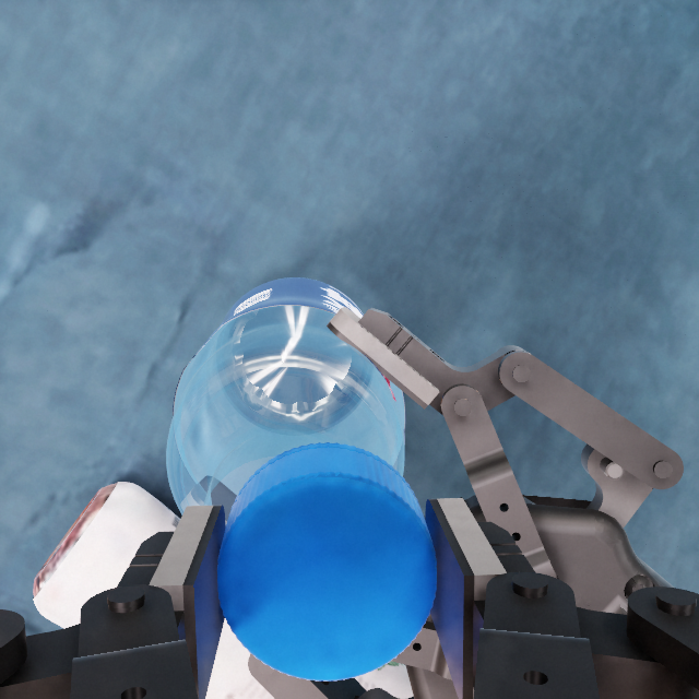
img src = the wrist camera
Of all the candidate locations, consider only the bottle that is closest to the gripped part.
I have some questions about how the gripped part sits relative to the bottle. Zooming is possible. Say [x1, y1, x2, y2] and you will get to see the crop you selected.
[130, 299, 530, 699]
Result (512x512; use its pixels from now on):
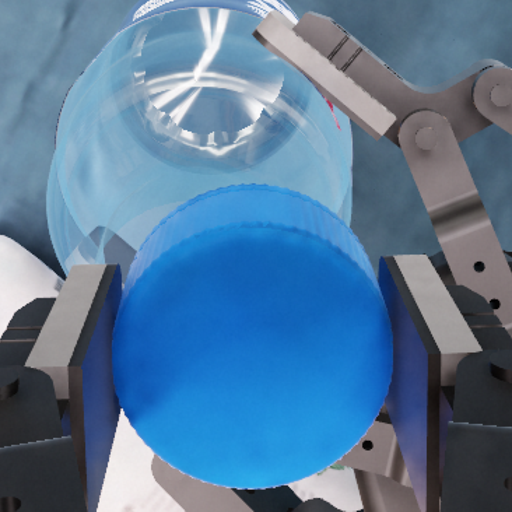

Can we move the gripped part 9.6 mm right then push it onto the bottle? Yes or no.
No. That move goes the wrong way. Tilt the gripped part's back end 3° farther from the camera, pivoting on its leading end. Move the gripped part 9.6 mm left. Then guide it straight on.

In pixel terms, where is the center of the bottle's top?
(192, 299)

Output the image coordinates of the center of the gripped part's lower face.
(251, 305)

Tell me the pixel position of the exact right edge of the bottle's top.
(295, 299)

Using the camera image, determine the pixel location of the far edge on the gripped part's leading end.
(249, 423)

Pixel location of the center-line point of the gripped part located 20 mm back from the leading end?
(253, 362)

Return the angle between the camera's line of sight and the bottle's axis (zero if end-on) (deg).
25°

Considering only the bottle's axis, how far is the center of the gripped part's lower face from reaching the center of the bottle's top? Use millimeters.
4.0 mm

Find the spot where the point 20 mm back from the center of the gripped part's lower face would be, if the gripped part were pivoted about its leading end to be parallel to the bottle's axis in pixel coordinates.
(254, 368)

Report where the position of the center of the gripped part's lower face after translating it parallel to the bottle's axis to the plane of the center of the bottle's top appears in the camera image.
(250, 294)

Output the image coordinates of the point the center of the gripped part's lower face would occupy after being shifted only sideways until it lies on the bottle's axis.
(191, 310)

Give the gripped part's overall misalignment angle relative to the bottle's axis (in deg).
3°
